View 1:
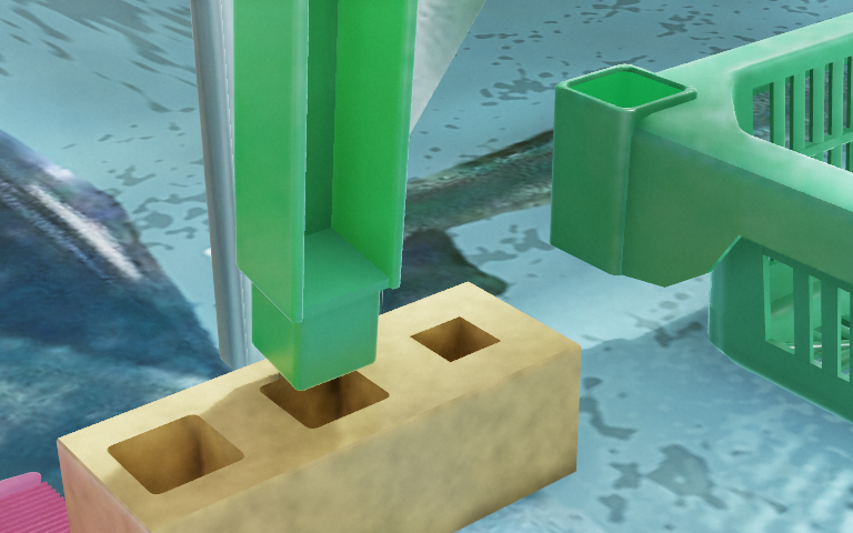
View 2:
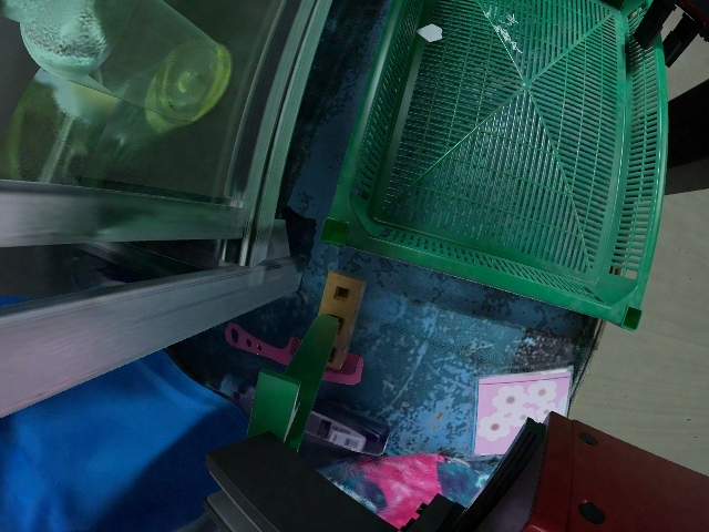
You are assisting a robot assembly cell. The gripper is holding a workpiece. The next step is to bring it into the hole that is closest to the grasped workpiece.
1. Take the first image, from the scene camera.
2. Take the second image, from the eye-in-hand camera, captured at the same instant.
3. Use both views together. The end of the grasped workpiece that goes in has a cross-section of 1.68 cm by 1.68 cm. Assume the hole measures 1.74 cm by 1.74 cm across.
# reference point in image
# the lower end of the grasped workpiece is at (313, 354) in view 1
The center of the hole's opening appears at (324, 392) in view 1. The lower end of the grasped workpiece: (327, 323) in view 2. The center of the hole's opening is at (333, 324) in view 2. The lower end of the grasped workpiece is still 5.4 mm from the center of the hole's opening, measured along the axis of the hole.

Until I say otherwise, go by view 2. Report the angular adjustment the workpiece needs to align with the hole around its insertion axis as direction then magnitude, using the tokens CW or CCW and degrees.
CCW 3
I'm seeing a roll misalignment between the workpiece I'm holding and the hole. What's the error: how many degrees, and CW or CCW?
3° CW
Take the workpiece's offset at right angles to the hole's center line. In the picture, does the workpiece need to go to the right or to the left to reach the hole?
It needs to go to the right.
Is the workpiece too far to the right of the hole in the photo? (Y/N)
N
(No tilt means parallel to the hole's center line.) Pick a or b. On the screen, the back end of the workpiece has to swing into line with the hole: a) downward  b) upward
b
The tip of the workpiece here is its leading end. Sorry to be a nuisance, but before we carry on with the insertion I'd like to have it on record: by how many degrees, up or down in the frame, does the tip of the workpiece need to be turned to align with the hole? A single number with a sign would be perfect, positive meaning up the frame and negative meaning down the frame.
-3°
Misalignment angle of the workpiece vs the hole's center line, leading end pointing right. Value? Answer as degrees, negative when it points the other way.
-8
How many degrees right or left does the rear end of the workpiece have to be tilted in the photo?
8° left.
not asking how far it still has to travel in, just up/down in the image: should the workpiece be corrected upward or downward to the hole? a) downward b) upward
a
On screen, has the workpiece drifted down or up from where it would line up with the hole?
Up
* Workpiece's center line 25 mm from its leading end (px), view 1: (316, 237)
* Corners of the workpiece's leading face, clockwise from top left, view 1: (248, 344), (328, 316), (379, 365), (297, 396)
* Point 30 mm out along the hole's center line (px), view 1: (316, 239)
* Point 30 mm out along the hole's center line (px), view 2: (324, 333)
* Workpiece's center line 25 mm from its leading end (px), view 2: (323, 333)
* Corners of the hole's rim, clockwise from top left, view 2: (326, 312), (344, 318), (339, 335), (322, 330)
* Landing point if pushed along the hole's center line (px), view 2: (329, 322)
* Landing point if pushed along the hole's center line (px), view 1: (315, 381)
